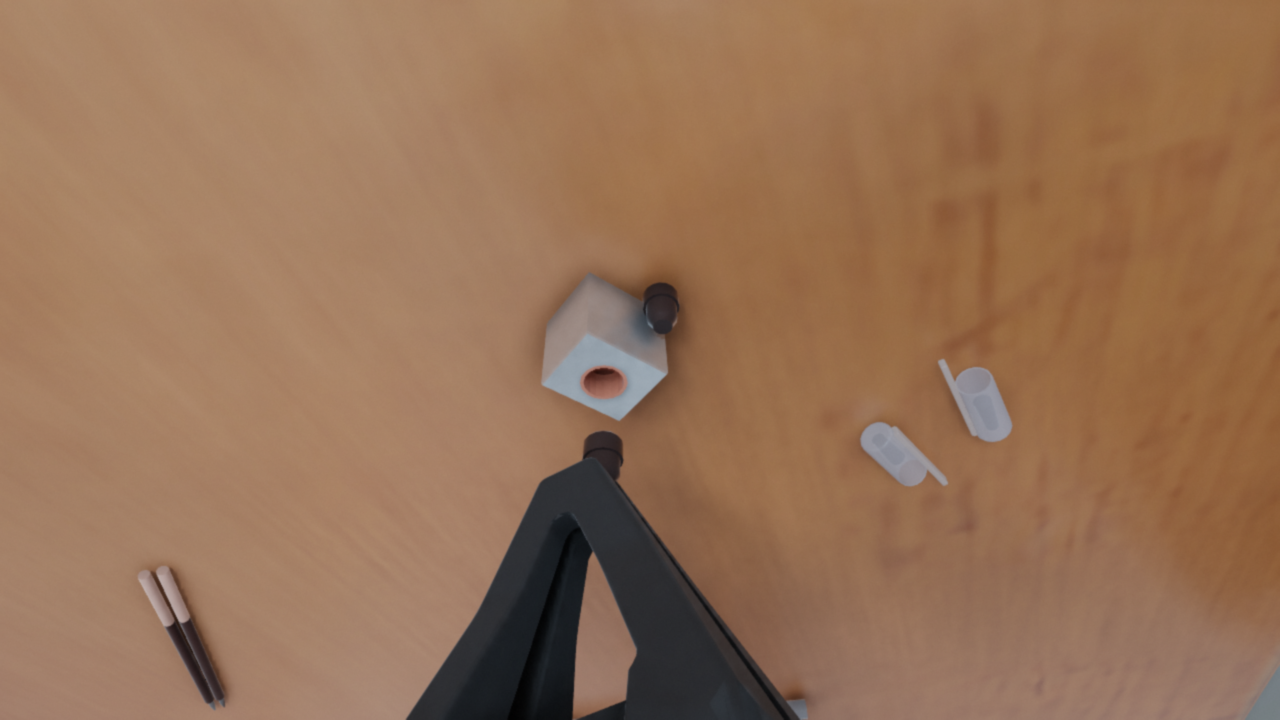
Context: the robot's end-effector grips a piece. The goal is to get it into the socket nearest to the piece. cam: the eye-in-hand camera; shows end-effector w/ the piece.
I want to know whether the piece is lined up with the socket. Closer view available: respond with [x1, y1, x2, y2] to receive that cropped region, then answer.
[530, 340, 670, 480]
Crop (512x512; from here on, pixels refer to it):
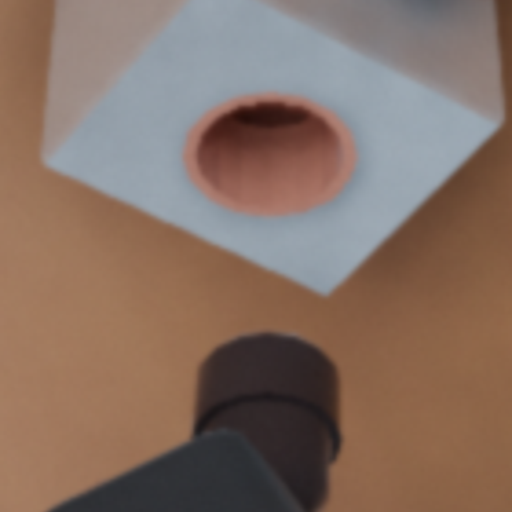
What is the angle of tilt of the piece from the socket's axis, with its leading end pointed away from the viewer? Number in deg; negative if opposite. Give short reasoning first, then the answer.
Leading end at (268, 370)
10 mm back along its center line: (265, 499)
If it were straight, that would be at (267, 497)
The difference has a component of 1.5 px away from the viewer
At about 10.55 px/mm, that's 1.5 / 10.55 = 0.1 mm
Its back end leans asin(0.1 / 10) = 1° that way, so its leading end points toward the viewer
=> -1
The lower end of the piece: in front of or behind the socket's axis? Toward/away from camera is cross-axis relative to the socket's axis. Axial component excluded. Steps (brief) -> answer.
Leading end at (268, 370), socket at (270, 156)
Gap along the axis ≈ 16.5 mm
Pushed straight in, it lands at (269, 183)
Its miss has a component of 27.4 px away from the viewer
Scale that way ≈ 10.7 px/mm
Offset = 27.4 / 10.7 = 2.6 mm
=> Behind
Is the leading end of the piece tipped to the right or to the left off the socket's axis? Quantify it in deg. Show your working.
Leading end at (268, 370)
10 mm back along its center line: (265, 499)
If it were straight, that would be at (267, 497)
The difference has a component of 1.7 px to the left
At about 16.82 px/mm, that's 1.7 / 16.82 = 0.1 mm
Its back end leans asin(0.1 / 10) = 1° that way, so its leading end points to the right
=> Right, 1°
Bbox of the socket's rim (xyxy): [197, 103, 342, 206]
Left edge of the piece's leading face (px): (194, 369)
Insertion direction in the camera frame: [-0.03, -0.68, 0.74]
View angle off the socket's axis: 44°
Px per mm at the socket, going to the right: 15.1
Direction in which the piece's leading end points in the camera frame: [-0.02, -0.69, 0.73]
